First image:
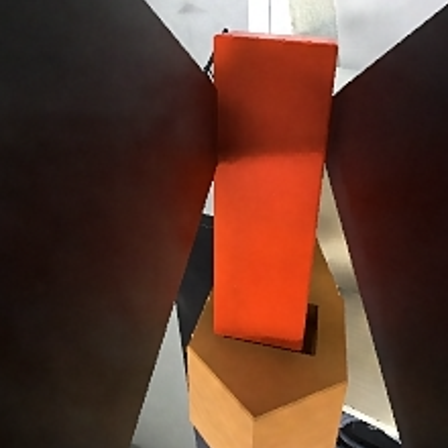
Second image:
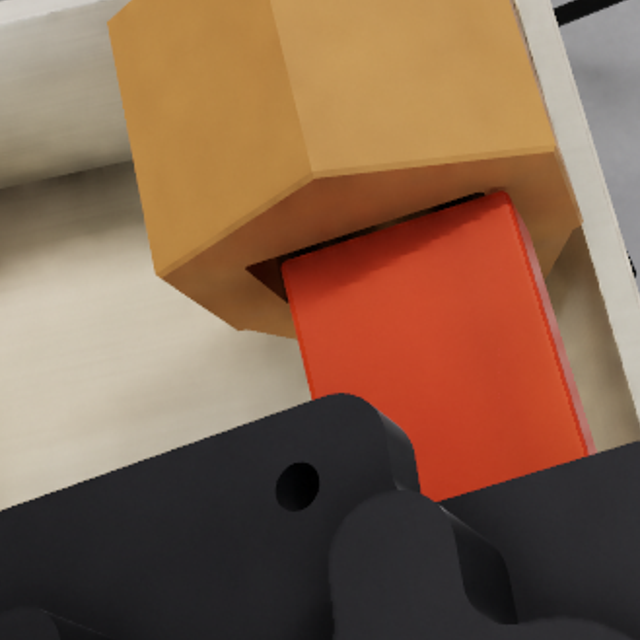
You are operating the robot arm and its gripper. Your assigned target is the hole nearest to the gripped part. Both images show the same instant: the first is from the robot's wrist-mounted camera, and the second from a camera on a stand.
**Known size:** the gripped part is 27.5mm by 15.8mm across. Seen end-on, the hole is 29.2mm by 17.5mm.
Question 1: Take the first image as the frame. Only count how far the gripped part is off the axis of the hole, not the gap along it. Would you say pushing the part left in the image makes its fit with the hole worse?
Yes
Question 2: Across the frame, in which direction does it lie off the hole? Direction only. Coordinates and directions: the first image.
left
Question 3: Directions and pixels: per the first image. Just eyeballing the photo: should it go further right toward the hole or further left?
It should go further right.
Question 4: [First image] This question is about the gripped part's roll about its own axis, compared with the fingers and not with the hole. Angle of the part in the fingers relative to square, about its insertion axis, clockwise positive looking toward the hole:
+9.9°
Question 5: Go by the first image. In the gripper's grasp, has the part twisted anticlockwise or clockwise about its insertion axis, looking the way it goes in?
Clockwise
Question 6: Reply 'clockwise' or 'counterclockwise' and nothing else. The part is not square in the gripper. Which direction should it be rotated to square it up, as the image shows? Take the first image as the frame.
counterclockwise
